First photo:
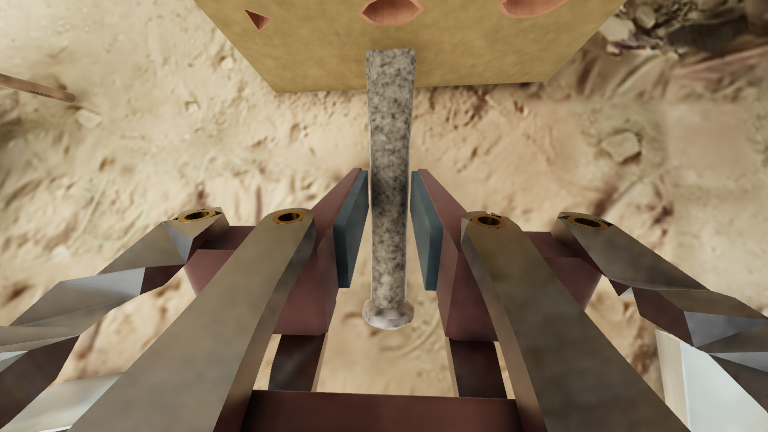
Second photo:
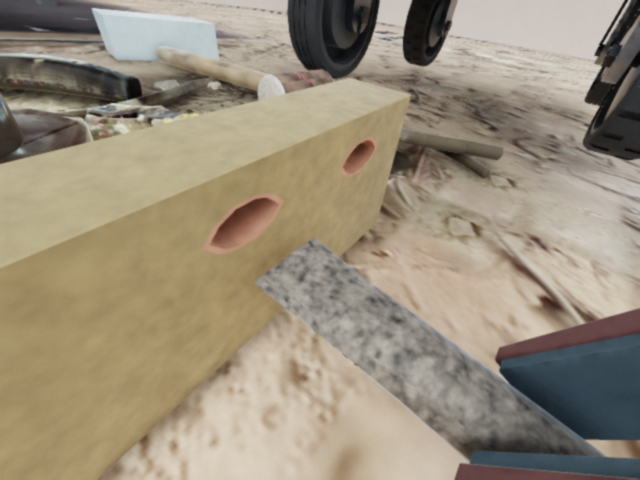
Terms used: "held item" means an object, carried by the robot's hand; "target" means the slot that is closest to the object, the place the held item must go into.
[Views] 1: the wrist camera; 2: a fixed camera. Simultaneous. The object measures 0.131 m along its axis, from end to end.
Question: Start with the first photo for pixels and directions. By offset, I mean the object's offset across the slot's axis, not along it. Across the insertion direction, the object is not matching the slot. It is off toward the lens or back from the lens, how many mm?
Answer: Back from the lens, 4 mm.
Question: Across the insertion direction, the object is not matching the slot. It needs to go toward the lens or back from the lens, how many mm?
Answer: Toward the lens, 4 mm.
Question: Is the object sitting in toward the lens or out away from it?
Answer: out
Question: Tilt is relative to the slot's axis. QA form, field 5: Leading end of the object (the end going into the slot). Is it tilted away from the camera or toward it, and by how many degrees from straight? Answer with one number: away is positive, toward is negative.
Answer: -8.9°
